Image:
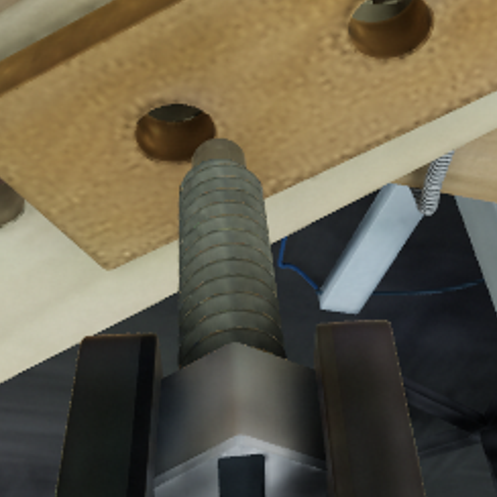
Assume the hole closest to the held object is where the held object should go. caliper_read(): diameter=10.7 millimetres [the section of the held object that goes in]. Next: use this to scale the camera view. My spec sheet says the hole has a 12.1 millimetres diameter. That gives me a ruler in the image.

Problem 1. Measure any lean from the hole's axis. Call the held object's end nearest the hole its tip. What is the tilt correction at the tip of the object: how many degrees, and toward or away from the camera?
11° toward the camera
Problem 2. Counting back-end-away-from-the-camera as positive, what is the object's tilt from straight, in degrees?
-11 degrees
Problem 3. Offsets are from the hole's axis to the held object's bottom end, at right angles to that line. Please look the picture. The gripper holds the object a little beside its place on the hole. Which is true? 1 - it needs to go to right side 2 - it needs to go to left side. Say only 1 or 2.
2
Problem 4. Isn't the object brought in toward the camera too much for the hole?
Yes
